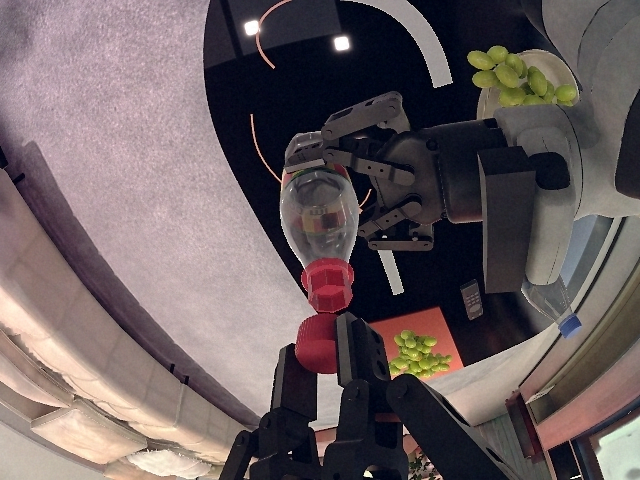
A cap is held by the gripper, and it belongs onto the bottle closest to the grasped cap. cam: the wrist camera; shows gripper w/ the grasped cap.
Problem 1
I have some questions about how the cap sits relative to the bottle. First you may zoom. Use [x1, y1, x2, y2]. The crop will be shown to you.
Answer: [270, 250, 380, 360]
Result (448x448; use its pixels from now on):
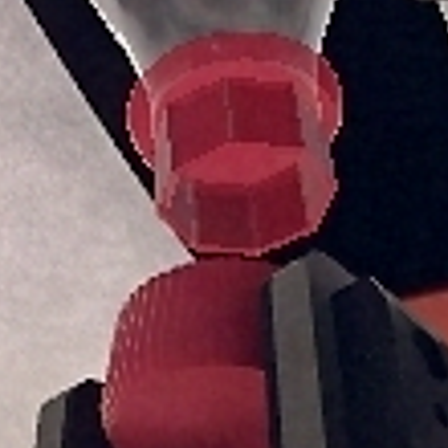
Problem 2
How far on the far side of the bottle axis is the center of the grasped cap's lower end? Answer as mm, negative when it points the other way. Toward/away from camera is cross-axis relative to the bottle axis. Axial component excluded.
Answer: 3.1
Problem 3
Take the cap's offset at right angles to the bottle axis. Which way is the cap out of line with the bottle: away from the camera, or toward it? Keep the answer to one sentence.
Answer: It is out of line away from the camera.
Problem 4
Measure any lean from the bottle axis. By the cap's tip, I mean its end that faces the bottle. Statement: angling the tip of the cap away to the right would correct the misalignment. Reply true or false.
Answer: false
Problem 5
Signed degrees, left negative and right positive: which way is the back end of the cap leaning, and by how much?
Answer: -7°
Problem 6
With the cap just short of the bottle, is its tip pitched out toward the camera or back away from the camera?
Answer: Back away from the camera
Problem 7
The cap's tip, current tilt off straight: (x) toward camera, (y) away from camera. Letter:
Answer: y
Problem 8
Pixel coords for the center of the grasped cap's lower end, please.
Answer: (233, 344)
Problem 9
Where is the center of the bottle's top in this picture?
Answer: (247, 201)
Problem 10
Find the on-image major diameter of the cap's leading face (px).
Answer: 238 px
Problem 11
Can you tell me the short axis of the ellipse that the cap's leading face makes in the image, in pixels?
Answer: 161 px
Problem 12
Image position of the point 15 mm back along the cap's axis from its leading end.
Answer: (226, 434)
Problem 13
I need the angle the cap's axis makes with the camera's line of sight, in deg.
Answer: 47 deg
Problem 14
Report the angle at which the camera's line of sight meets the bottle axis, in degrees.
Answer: 50 deg
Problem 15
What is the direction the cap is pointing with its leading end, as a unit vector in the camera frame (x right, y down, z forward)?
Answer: [0.07, -0.47, 0.88]
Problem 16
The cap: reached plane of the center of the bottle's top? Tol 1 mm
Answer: No
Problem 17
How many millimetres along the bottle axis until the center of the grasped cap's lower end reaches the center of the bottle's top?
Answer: 21.0 mm
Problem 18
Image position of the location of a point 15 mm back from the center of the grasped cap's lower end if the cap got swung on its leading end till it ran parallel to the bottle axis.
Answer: (244, 446)
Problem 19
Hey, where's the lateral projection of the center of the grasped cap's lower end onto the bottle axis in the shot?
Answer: (263, 327)
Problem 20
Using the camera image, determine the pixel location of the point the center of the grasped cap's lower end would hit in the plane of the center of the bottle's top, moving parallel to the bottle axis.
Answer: (219, 219)
